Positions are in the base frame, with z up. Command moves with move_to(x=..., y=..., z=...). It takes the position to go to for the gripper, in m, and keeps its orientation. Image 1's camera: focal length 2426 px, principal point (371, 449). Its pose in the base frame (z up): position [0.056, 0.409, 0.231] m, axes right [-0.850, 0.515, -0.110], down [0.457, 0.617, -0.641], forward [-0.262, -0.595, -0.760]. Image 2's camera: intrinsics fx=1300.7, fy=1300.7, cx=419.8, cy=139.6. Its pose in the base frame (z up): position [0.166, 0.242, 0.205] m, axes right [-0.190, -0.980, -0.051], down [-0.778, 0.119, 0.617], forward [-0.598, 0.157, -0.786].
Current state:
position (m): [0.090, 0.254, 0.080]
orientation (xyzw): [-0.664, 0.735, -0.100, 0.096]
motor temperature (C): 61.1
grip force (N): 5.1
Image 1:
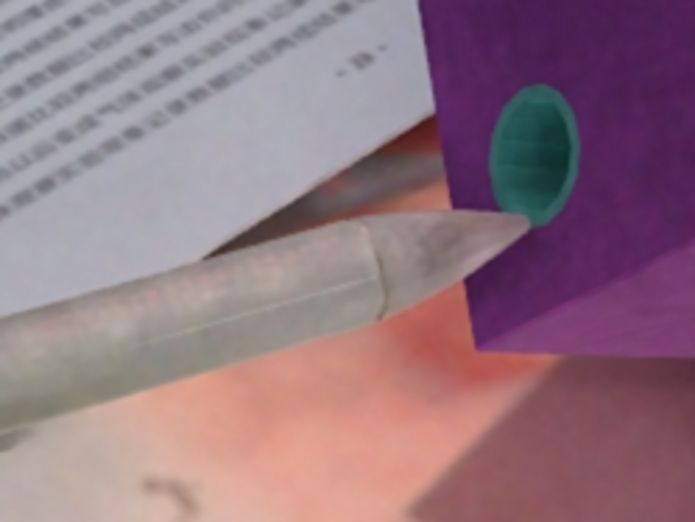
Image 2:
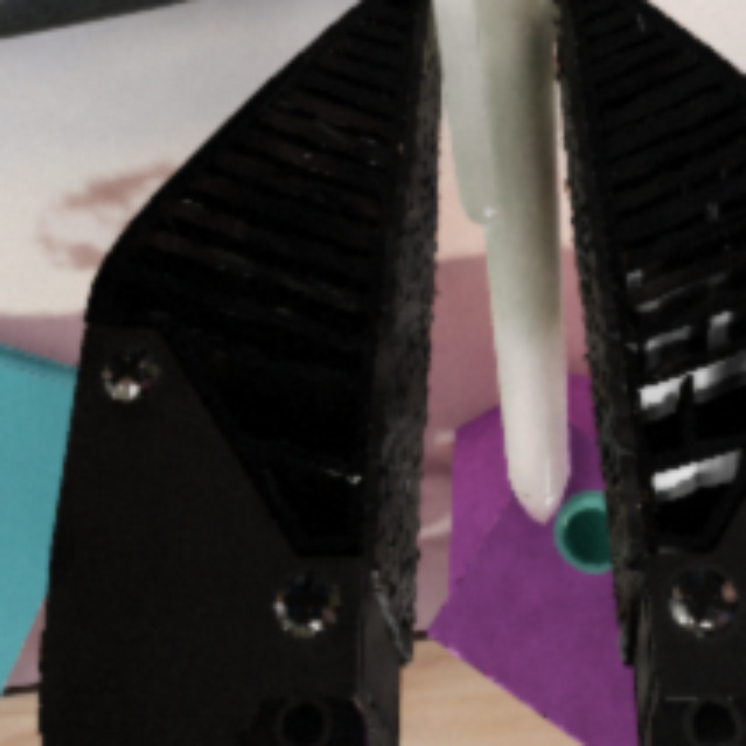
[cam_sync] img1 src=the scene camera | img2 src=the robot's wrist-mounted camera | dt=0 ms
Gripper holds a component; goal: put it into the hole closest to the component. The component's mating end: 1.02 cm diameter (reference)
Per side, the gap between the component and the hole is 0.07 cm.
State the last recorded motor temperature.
61.1 C
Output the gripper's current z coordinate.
0.080 m
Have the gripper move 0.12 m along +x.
move_to(x=0.210, y=0.254, z=0.080)
